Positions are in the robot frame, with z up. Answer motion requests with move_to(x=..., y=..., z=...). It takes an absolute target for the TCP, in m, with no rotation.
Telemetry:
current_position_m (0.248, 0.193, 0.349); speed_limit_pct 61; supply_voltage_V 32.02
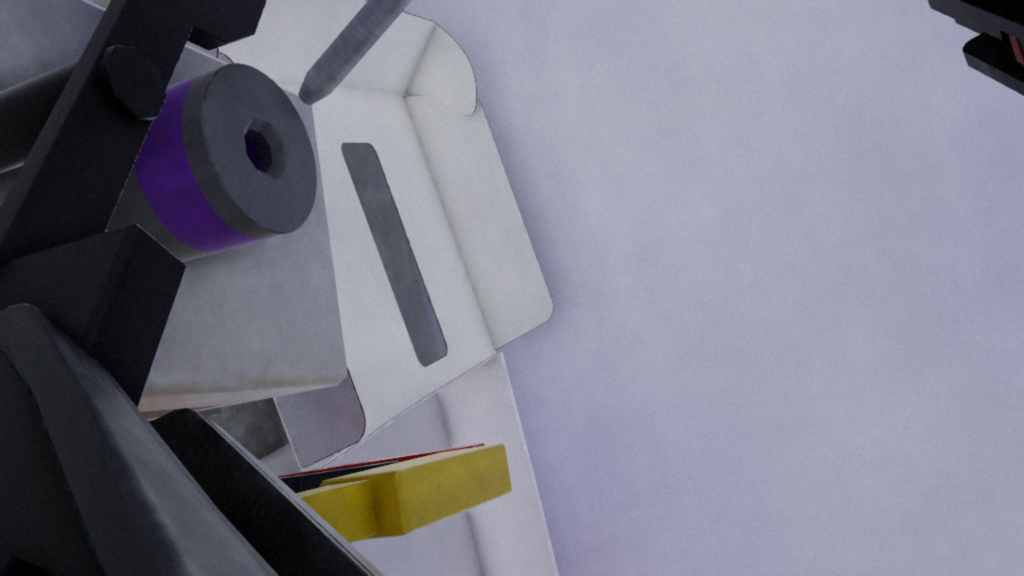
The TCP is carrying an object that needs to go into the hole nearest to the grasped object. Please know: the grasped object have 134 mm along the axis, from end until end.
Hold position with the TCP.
move_to(x=0.248, y=0.193, z=0.349)
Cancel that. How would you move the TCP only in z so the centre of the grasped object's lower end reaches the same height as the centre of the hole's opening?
move_to(x=0.248, y=0.193, z=0.344)
